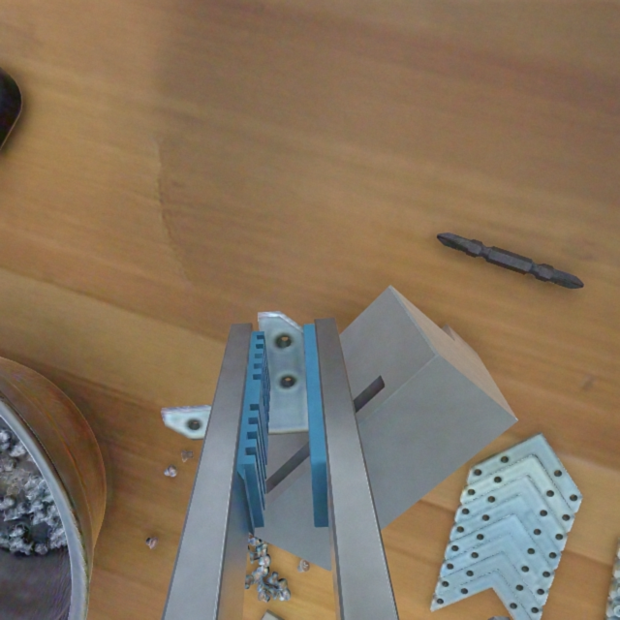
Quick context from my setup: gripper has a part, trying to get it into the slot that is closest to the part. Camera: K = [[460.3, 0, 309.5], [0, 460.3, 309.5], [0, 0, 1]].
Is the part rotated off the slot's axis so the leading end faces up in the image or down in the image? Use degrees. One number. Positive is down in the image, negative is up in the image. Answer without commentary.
-1
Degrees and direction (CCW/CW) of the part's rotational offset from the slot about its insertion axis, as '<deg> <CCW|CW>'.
7 CW
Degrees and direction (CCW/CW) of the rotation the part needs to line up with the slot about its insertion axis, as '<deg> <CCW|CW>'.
7 CCW
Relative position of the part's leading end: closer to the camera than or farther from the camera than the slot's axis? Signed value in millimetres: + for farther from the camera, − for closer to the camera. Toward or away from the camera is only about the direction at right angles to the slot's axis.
5.1
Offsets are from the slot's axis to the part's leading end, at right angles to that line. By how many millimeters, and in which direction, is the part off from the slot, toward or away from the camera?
5.1 mm away from the camera
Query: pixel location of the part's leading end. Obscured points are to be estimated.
[313, 430]
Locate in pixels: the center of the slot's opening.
[321, 436]
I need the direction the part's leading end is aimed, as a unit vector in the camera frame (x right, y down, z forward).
[0.73, 0.55, 0.40]
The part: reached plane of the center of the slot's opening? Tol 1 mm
yes
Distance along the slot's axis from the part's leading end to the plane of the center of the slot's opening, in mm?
0.6 mm
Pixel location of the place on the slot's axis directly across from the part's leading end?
[320, 435]
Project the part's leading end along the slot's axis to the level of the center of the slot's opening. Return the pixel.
[314, 431]
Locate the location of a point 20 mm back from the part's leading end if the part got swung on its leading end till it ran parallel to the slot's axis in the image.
[264, 400]
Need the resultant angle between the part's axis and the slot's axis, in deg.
1
